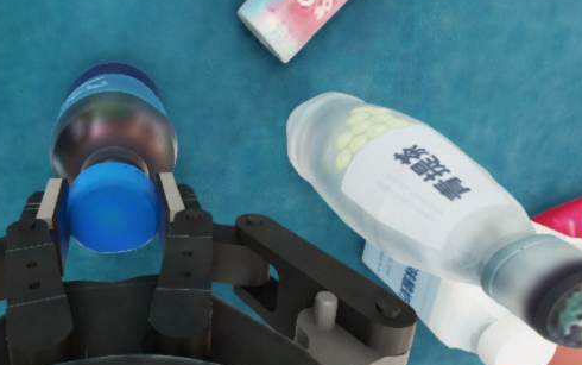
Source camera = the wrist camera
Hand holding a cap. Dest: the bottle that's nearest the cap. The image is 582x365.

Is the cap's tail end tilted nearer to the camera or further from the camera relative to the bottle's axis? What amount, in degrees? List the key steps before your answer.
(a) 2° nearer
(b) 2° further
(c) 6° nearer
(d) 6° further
If it were straight, the cap would be seen about 25° from end-on
It's seen about 31° from end-on
Its tail end leans 31 - 25 = 6° further from the camera, so its leading end points nearer to the camera
Answer: d

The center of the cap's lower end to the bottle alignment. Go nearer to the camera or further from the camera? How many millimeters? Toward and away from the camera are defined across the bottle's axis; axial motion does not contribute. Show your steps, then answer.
Leading end at (113, 200), bottle at (114, 190)
Gap along the axis ≈ 5.8 mm
Pushed straight on, it lands at (113, 194)
Its miss has a component of 4.4 px further from the camera
Scale that way ≈ 2.29 px/mm
Offset = 4.4 / 2.29 = 1.9 mm
Answer: 1.9 mm nearer

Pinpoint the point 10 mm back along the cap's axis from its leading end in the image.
(113, 214)

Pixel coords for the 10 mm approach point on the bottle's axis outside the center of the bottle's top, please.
(113, 200)

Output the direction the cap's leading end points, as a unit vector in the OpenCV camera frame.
[-0.11, -0.47, 0.88]

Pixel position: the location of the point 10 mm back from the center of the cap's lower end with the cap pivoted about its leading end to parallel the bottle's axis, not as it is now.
(112, 212)

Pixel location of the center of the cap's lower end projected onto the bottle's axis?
(114, 196)
